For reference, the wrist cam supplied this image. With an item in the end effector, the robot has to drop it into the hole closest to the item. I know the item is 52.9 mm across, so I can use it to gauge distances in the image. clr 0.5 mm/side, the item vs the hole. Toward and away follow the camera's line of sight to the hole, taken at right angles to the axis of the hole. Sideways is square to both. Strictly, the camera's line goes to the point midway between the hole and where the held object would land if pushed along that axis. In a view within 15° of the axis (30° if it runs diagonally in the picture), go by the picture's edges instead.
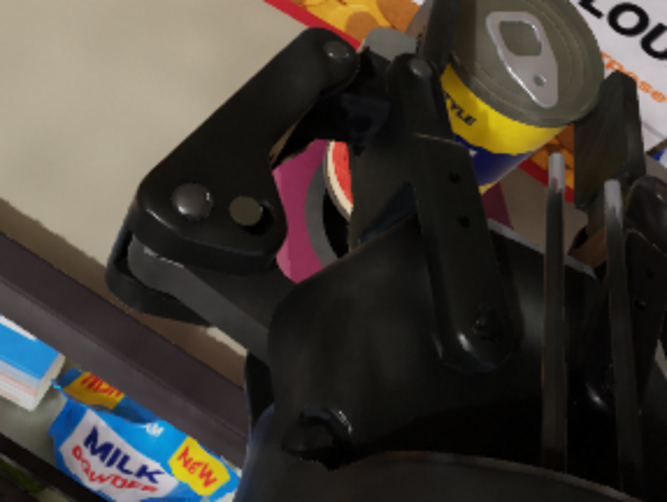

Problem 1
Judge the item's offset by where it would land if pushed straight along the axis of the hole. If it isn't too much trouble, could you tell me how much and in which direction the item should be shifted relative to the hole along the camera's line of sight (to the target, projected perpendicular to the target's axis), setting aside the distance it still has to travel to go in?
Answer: 8.5 mm toward the camera

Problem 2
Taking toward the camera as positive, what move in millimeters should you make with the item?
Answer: 8.5 mm

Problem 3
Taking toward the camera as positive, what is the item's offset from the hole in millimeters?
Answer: -8.5 mm

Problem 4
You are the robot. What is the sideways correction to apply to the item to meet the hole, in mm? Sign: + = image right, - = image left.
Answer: +11.6 mm

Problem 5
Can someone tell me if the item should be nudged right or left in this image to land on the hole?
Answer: It should be nudged right.
